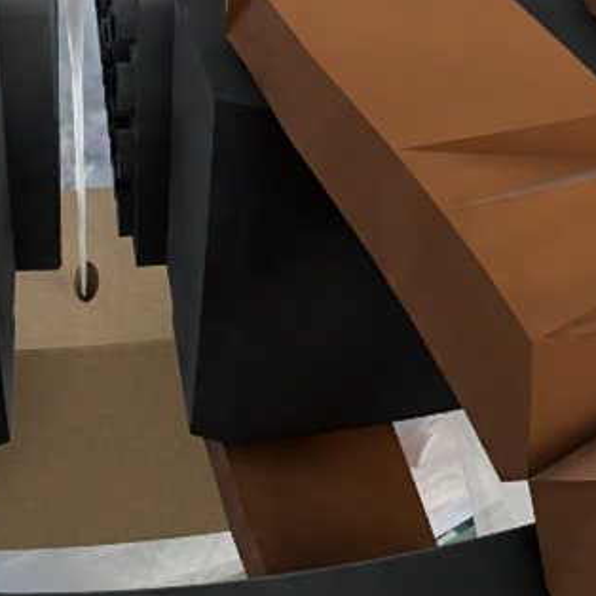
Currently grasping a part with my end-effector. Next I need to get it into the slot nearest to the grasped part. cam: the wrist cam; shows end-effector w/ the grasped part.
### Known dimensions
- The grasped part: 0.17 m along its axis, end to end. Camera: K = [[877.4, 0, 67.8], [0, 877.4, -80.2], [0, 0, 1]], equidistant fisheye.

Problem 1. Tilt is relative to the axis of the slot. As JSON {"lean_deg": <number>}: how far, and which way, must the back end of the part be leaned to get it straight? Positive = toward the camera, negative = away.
{"lean_deg": 7}

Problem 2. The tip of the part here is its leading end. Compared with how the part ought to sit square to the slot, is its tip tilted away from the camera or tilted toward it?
Toward it

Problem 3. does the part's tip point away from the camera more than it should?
no

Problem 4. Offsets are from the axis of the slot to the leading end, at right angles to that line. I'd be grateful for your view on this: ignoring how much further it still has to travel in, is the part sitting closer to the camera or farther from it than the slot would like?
closer

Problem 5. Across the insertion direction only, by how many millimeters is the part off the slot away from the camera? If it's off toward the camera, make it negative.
-3 mm
